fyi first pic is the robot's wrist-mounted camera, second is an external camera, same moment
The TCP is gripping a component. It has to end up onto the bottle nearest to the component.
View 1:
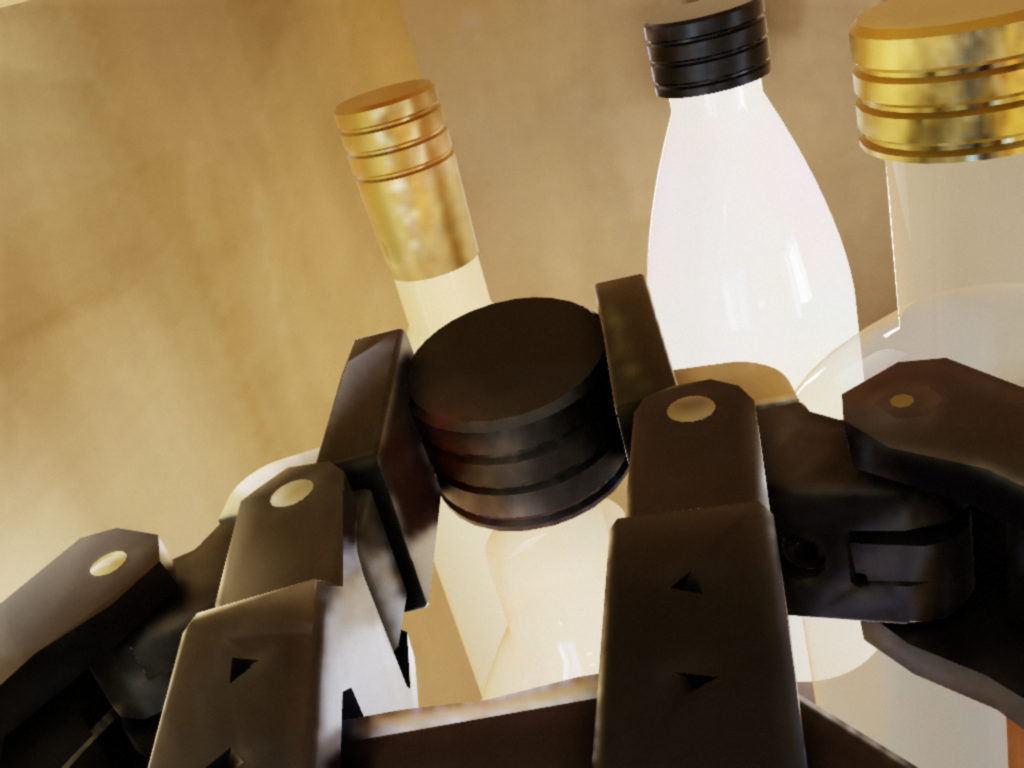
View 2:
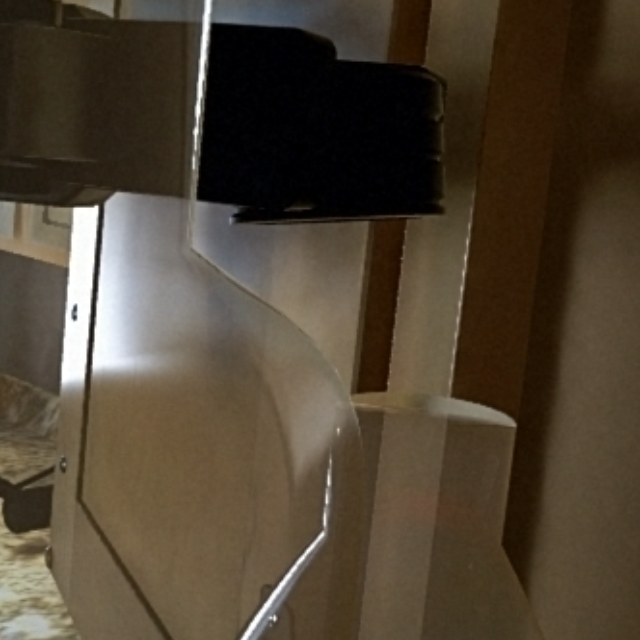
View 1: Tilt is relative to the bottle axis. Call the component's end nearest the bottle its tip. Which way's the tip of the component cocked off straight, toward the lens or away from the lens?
Away

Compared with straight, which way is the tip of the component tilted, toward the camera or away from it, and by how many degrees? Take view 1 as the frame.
Away from the camera, 9.7°

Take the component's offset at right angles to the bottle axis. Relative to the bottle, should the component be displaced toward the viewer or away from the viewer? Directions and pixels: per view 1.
Away from the viewer

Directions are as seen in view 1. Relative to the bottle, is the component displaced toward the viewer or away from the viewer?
Toward the viewer
